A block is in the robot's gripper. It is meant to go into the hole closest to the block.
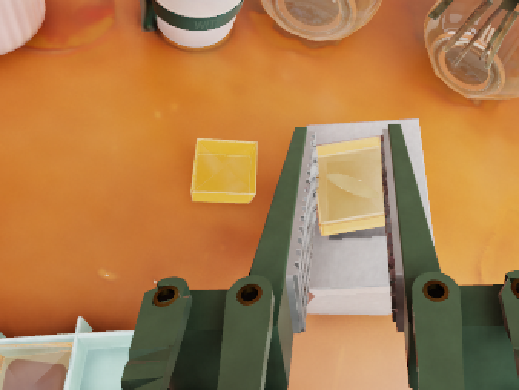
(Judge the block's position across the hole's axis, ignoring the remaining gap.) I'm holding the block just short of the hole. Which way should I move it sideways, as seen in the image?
Right.
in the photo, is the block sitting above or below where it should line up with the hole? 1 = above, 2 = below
1
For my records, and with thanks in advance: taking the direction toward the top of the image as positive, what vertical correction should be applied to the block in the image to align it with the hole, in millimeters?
-1.4 mm
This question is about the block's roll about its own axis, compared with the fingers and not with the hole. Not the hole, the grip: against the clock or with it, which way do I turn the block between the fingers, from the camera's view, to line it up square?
with
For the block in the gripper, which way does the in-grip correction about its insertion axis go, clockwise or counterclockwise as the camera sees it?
clockwise
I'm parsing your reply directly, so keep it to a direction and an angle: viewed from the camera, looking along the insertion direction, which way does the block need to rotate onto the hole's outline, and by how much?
clockwise 6°
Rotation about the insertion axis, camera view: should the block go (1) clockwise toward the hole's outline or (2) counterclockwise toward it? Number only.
1
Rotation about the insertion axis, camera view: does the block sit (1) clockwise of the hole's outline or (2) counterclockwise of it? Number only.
2
